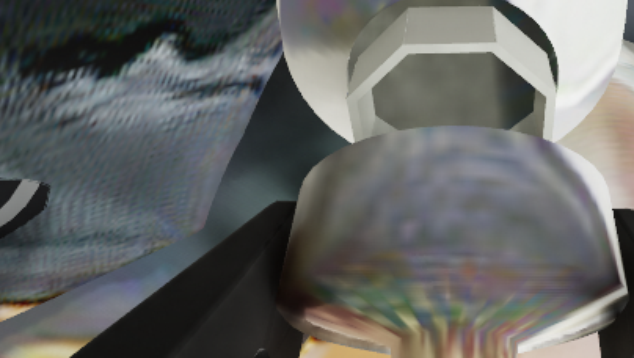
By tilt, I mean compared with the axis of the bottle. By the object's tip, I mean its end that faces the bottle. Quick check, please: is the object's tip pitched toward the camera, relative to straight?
Yes
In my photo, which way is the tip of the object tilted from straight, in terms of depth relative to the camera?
Toward the camera
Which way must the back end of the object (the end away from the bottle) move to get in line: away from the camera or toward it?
Toward it
